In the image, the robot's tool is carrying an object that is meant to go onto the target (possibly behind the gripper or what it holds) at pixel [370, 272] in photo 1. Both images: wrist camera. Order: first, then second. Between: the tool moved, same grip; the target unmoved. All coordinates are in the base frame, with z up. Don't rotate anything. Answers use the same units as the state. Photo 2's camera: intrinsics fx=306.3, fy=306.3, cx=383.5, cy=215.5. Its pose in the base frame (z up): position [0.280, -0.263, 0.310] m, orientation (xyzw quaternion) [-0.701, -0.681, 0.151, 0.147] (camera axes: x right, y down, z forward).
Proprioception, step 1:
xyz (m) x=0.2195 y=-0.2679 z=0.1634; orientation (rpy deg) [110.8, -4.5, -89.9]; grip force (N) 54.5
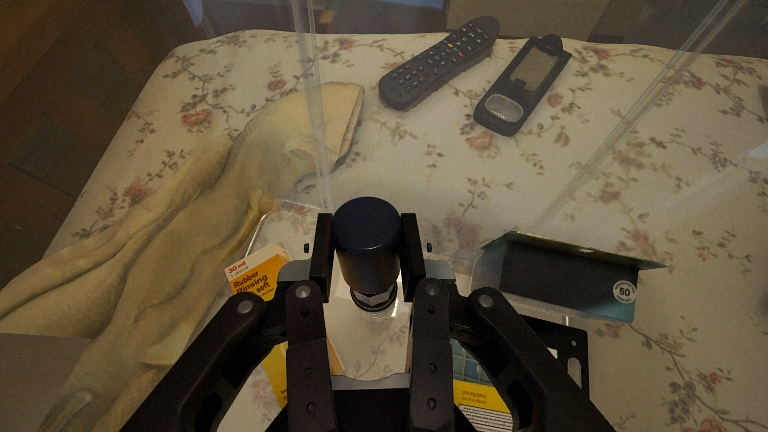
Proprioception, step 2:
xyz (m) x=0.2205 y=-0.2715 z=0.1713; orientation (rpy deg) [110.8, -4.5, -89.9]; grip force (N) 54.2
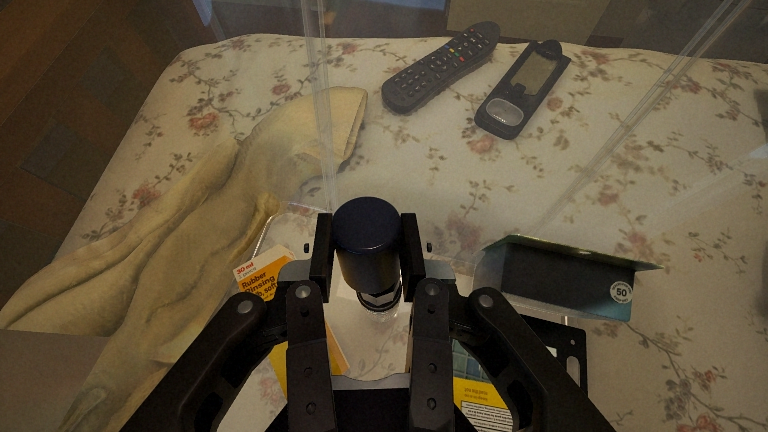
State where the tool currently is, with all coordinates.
x=0.2205 y=-0.2715 z=0.1713
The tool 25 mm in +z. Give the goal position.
x=0.2205 y=-0.2715 z=0.1963
